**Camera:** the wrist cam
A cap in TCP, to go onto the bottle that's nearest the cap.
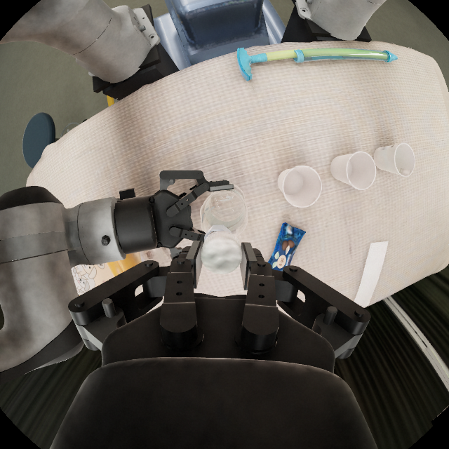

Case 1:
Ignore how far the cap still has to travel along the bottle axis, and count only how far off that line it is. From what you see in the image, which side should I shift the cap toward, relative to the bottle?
The left
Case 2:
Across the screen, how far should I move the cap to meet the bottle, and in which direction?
5 mm to the left
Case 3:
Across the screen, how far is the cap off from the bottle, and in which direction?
5 mm to the right
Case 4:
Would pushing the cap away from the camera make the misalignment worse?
No
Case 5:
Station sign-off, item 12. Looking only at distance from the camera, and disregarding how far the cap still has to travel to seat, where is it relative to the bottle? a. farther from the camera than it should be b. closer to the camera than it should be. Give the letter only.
b
